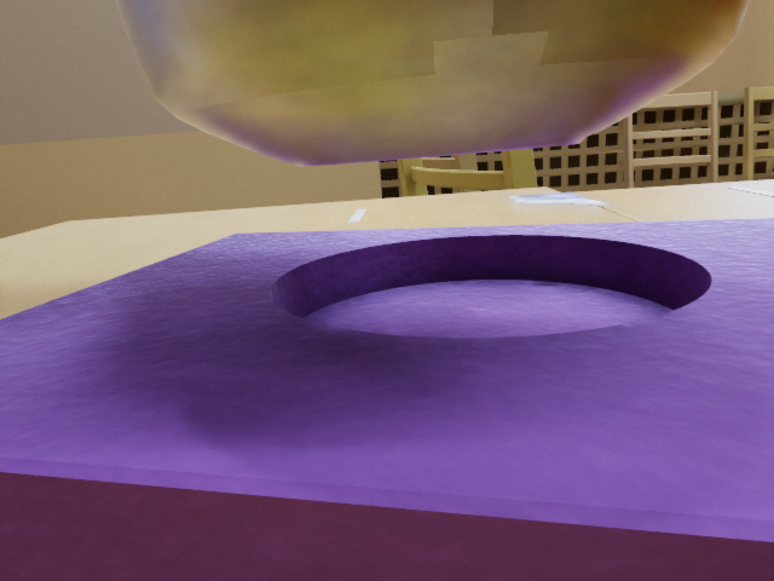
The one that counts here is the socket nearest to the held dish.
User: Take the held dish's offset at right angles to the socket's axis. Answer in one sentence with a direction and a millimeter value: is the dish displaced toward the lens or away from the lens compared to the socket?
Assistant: It is displaced 21.9 mm toward the lens.
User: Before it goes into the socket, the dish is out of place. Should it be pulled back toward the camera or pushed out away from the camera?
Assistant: Pushed out
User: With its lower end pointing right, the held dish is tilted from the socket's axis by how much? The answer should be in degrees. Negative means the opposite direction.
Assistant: 1
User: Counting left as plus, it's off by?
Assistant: 6.9 mm
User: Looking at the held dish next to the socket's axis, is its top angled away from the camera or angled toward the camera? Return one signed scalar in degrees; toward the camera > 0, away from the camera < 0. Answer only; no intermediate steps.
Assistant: 0
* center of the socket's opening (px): [478, 270]
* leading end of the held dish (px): [436, 155]
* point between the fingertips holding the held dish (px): [377, 53]
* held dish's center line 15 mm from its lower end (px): [429, 58]
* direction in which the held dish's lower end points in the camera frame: [0.09, 0.96, 0.25]
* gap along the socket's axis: 24.9 mm
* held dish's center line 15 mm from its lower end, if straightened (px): [431, 57]
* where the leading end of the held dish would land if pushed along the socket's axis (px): [442, 300]
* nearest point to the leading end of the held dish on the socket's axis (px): [474, 148]
